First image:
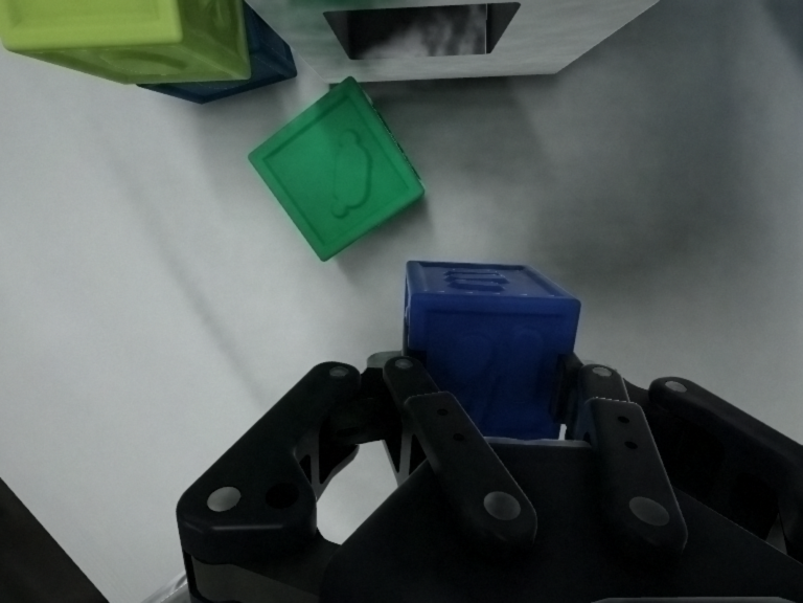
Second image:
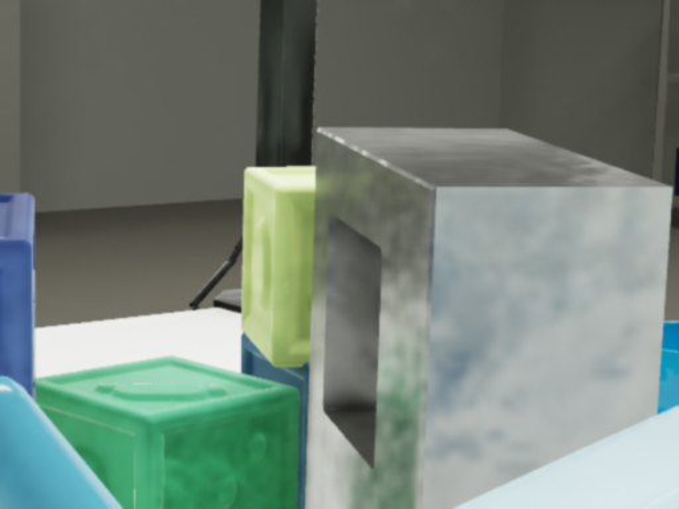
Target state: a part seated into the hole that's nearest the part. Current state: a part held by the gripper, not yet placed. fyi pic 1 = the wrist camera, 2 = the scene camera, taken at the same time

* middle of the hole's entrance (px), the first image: (420, 36)
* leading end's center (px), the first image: (481, 276)
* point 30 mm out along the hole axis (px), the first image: (422, 132)
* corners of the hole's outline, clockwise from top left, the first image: (321, 11), (523, 1), (490, 53), (349, 60)
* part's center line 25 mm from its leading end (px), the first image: (475, 340)
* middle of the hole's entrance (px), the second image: (350, 335)
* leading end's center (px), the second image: (34, 327)
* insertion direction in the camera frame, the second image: [0.97, -0.01, 0.24]
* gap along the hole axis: 80.7 mm
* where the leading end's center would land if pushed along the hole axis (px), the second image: (372, 321)
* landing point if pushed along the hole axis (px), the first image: (486, 25)

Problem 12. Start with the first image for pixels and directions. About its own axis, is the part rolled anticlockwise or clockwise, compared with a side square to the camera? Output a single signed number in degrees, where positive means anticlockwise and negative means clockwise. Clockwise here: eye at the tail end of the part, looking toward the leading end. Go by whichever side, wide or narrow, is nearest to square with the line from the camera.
-13

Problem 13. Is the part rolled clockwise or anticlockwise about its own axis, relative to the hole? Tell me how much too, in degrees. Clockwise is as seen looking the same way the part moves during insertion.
3° clockwise

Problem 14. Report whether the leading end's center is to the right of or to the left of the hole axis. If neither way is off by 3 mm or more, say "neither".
right

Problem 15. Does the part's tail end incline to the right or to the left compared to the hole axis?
left

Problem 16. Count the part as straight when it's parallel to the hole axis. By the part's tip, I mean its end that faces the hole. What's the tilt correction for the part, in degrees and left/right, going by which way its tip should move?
5° left

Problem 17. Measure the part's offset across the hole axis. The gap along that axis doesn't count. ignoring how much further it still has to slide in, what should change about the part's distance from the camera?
make it farther

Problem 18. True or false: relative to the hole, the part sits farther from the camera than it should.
False

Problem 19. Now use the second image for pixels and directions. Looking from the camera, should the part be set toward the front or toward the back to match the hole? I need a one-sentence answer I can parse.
It should be set toward the back.

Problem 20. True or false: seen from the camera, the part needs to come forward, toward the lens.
False
